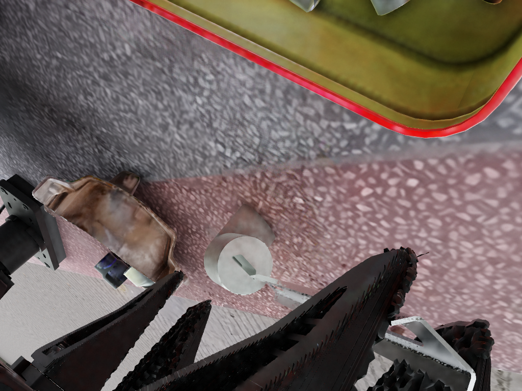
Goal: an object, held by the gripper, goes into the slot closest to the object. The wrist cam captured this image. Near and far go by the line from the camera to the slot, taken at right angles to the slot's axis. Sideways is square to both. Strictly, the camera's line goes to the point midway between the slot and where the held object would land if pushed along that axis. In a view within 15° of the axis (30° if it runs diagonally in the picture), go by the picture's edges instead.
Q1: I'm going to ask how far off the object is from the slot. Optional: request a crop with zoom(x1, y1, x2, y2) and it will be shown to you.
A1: zoom(190, 190, 350, 350)
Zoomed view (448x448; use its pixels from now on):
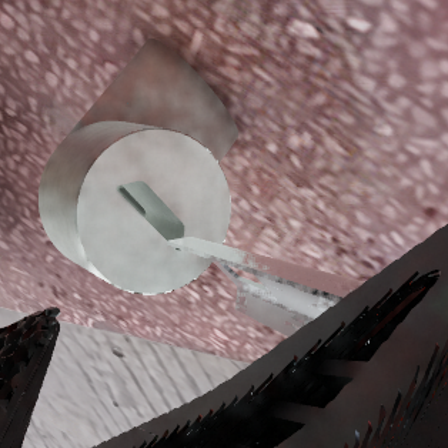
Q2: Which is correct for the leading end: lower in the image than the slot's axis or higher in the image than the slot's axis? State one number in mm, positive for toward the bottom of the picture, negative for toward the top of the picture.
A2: 7.4
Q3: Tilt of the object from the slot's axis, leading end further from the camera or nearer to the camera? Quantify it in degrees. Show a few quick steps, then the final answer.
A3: If it were straight, the object would be seen about 24° from end-on
It's seen about 11° from end-on
Its back end leans 24 - 11 = 13° nearer to the camera, so its leading end points further from the camera
Final answer: Further, 13°
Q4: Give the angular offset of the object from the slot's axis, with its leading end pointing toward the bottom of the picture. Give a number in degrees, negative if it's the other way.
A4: 1
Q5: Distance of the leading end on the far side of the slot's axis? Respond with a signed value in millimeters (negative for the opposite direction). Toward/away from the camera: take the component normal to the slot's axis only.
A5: 6.5
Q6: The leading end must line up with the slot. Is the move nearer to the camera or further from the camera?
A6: Nearer
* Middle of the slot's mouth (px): (155, 211)
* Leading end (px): (209, 268)
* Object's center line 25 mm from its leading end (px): (232, 277)
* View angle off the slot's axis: 21°
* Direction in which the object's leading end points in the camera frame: [-0.17, 0.14, 0.97]
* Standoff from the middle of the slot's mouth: 26.2 mm
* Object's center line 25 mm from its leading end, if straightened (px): (257, 289)
